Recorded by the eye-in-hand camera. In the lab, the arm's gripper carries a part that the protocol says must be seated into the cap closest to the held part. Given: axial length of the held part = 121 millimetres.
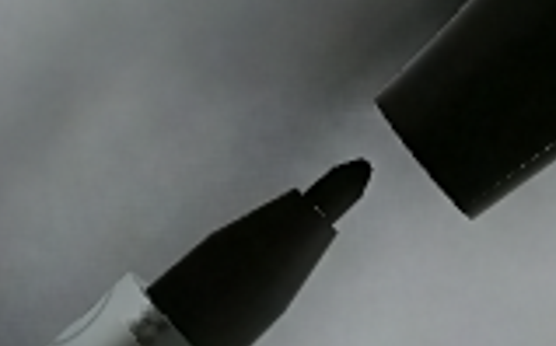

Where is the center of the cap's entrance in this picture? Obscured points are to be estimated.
[423, 158]
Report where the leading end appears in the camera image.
[369, 162]
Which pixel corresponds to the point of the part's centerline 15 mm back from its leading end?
[253, 268]
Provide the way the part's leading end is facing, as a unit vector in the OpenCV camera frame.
[0.74, -0.67, 0.03]
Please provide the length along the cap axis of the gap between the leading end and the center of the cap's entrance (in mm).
3.9
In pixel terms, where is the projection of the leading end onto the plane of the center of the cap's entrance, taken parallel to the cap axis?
[401, 136]
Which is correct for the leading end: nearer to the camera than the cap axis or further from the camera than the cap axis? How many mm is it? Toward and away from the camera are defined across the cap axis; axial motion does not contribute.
Unclear from this view: probably between 18.0 mm nearer and 0.0 mm. I'd look again from closer, or from another side.
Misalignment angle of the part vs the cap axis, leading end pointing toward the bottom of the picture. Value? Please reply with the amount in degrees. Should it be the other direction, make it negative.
-4
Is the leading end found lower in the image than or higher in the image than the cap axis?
Higher
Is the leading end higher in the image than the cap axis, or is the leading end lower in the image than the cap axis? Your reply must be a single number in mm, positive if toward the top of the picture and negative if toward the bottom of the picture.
+3.0
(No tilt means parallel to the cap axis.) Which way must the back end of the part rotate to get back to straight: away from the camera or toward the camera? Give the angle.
Away from the camera, 11°
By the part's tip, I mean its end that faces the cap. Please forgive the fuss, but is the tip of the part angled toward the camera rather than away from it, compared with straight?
No
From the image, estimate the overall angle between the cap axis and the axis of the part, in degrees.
12
